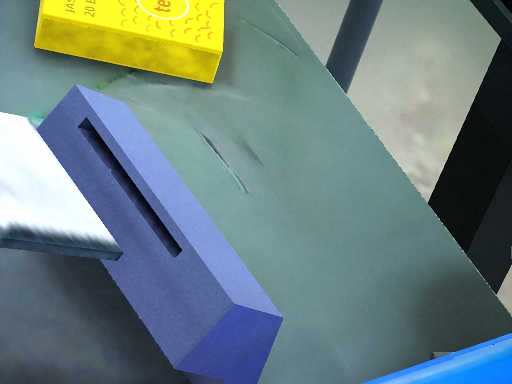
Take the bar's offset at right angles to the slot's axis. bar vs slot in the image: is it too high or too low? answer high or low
low
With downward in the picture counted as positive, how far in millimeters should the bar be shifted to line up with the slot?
-7.7 mm
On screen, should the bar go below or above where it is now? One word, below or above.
above
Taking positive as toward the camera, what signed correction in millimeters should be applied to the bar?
+11.5 mm
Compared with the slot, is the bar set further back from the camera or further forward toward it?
Further back
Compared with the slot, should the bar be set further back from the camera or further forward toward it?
Further forward
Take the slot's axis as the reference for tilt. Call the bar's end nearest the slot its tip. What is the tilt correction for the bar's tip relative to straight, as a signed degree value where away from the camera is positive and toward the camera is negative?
+2°
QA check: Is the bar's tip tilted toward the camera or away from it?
The tip is tilted 2° toward the camera.
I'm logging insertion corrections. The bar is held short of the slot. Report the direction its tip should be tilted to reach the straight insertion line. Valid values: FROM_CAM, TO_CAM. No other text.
FROM_CAM
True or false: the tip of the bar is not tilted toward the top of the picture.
False
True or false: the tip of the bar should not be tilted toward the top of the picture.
True
